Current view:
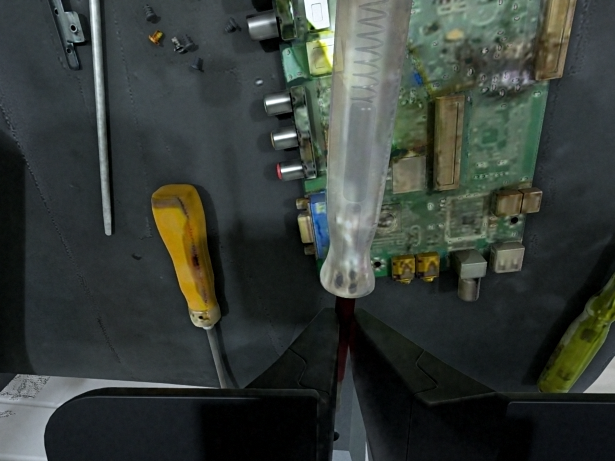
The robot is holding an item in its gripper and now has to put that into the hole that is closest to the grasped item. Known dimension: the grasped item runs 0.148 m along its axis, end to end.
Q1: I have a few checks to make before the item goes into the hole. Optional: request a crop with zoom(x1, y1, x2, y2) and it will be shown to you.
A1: zoom(280, 360, 380, 460)
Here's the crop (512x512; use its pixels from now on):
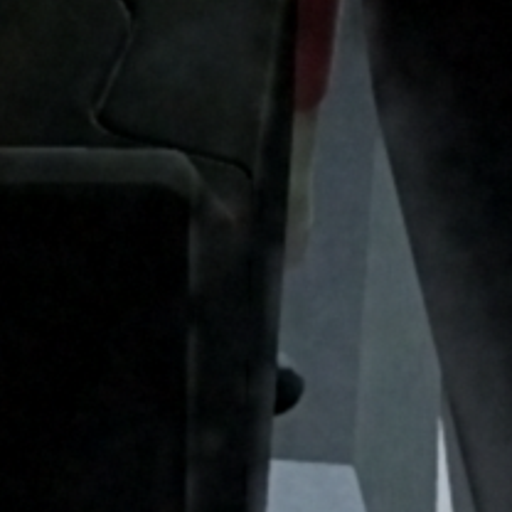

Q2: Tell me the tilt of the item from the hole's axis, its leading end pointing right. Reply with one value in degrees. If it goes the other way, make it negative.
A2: -11

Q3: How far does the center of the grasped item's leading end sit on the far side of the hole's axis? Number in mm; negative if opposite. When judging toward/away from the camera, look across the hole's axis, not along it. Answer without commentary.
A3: -1

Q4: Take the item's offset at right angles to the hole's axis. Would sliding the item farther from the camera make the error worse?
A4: No

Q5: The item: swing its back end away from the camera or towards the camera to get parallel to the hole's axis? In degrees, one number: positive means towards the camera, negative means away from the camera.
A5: -8
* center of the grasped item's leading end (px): (279, 271)
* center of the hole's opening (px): (266, 382)
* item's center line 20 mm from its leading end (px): (296, 113)
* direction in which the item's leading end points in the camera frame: [-0.01, 0.84, 0.54]
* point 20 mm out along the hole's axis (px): (219, 222)
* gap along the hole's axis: 14 mm
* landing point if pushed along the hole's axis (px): (309, 377)
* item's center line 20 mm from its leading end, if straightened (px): (231, 94)
